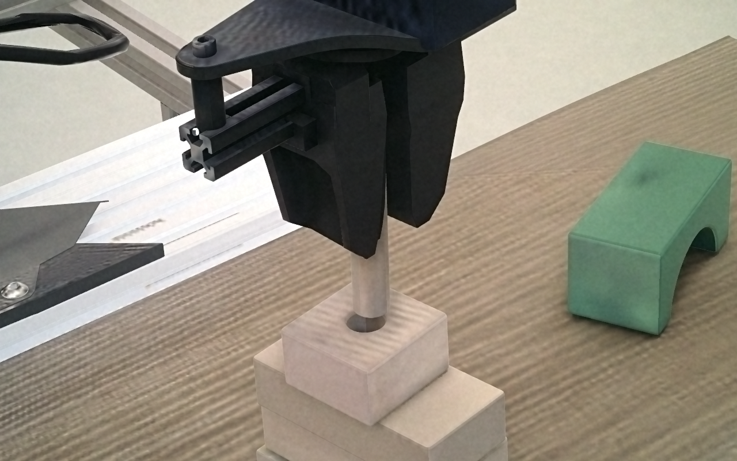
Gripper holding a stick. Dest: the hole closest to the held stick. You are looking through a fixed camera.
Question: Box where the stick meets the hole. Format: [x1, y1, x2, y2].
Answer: [300, 210, 430, 340]
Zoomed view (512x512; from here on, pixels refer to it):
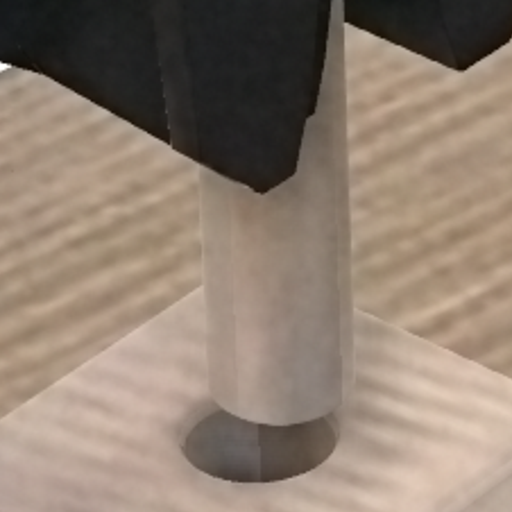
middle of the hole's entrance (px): [259, 432]
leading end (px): [281, 384]
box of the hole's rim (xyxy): [182, 389, 336, 477]
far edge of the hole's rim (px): [256, 388]
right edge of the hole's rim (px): [337, 428]
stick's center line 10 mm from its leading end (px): [276, 252]
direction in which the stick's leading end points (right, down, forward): [0.03, 0.83, 0.55]
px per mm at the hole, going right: 16.0
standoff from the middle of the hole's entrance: 3.4 mm
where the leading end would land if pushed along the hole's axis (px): [284, 430]
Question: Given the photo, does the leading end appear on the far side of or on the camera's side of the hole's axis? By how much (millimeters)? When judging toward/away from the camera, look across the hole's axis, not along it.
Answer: far side, 0.1 mm
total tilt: 1.4°
